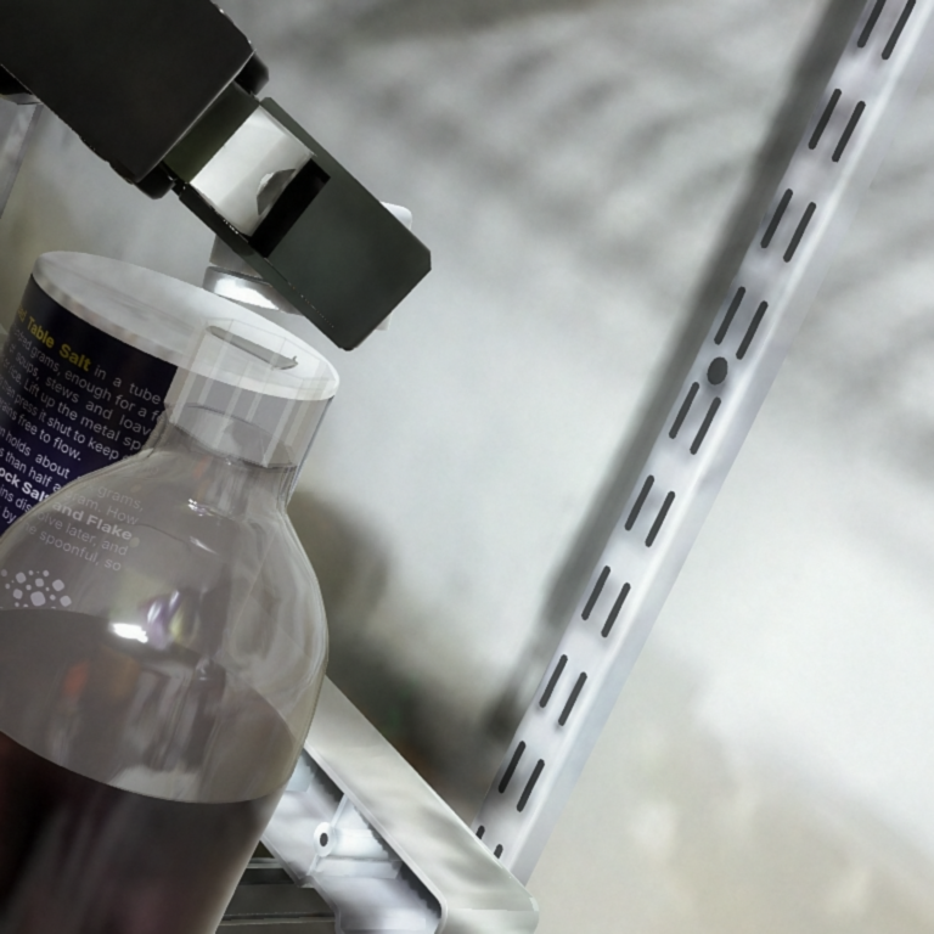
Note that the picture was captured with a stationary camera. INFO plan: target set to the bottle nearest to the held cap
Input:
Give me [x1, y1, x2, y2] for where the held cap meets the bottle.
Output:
[120, 230, 430, 540]
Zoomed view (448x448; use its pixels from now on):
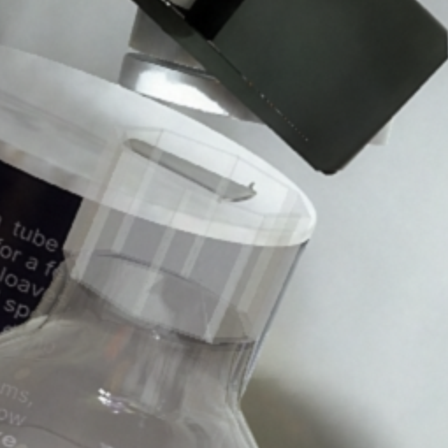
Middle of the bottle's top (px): (213, 170)
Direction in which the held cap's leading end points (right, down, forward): [-0.22, 0.97, 0.11]
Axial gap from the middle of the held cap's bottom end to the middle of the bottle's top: 12.3 mm
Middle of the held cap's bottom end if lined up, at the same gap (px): (251, 79)
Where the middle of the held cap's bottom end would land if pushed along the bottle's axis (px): (212, 210)

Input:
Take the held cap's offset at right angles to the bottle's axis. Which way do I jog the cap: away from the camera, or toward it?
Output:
away

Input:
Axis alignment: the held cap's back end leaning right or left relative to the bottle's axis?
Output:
Left

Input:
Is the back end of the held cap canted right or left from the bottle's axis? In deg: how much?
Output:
Left, 10°

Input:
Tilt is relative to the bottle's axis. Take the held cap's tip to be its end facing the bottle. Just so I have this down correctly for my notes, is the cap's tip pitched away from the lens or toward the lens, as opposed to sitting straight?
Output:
Toward
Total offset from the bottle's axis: 17.4 mm
